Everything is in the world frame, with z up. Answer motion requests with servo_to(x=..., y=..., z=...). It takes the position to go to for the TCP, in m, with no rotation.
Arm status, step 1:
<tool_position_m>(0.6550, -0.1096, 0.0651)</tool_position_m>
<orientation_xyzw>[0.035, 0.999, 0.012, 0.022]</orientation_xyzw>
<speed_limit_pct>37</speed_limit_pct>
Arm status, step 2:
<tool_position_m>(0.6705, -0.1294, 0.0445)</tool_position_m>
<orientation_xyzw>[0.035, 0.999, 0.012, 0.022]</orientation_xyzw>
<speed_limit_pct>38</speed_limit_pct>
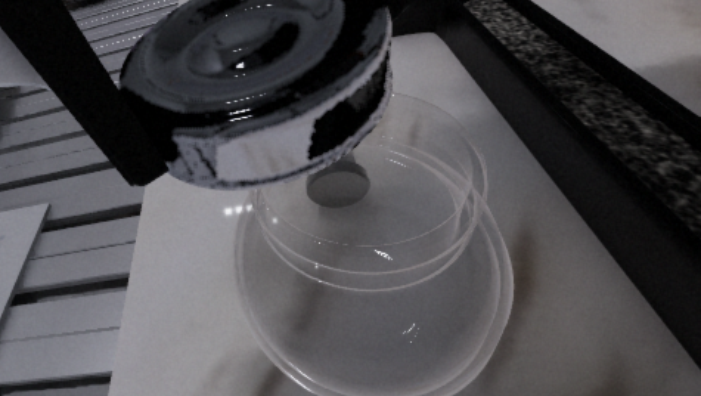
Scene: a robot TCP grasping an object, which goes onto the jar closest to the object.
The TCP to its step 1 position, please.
servo_to(x=0.6550, y=-0.1096, z=0.0651)
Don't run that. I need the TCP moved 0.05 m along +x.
servo_to(x=0.7205, y=-0.1294, z=0.0445)
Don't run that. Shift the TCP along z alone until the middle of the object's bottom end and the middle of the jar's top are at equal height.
servo_to(x=0.6705, y=-0.1294, z=0.0299)
